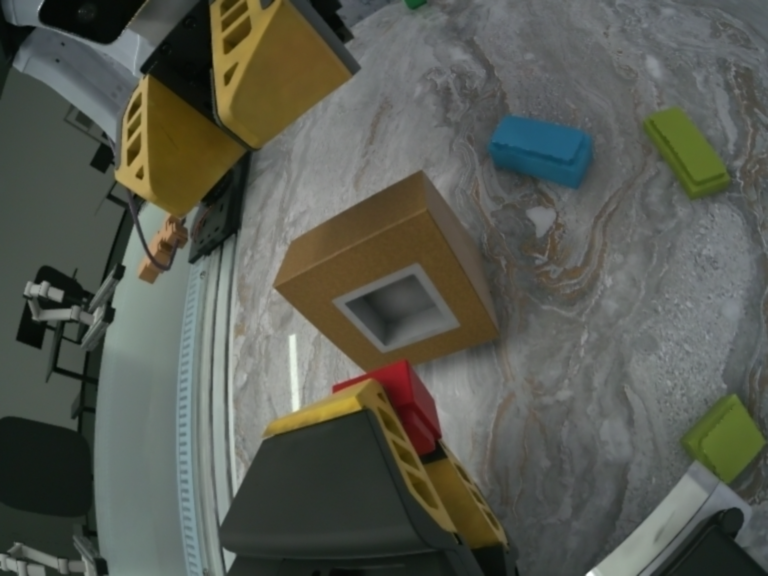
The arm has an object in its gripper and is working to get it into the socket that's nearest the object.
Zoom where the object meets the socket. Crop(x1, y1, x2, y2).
crop(260, 240, 500, 480)
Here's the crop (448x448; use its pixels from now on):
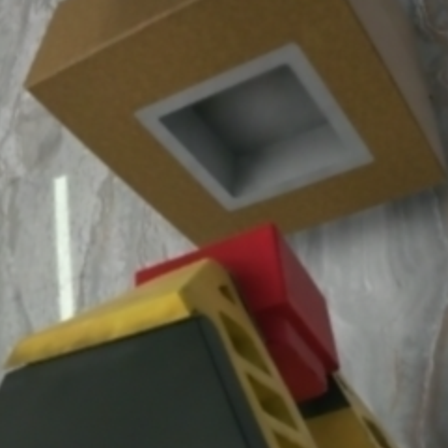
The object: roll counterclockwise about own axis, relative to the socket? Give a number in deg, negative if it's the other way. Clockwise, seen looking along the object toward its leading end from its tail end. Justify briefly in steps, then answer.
Across its leading end, its midline runs from x=170, y=309 to x=302, y=263
Matched to the socket, that would run from x=174, y=312 to x=298, y=259
So it's rolled about 6° clockwise
Answer: -6
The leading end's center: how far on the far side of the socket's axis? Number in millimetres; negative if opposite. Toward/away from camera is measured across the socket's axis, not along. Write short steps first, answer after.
Leading end at x=234, y=287, socket at x=257, y=138
Gap along the axis ≈ 37.7 mm
Pushed straight in, it lands at x=240, y=158
Its miss has a component of 20.9 px to the far side
Scale that way ≈ 2.71 px/mm
Offset = 20.9 / 2.71 = 7.7 mm
Answer: 7.7
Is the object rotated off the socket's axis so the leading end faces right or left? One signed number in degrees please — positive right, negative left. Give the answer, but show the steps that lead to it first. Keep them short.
Leading end at x=234, y=287
10 mm back along its center line: x=238, y=326
If it were straight, that would be at x=232, y=328
The difference has a component of 6.2 px right
At about 4.84 px/mm, that's 6.2 / 4.84 = 1.3 mm
Its tail end leans asin(1.3 / 10) = 7° that way, so its leading end points left
Answer: -7
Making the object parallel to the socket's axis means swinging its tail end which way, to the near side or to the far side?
Far side
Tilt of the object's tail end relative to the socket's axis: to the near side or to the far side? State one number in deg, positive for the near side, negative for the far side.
6
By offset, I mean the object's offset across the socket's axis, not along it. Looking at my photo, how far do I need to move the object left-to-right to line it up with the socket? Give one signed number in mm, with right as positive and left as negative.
+4.0 mm
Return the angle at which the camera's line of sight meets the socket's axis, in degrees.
47 degrees
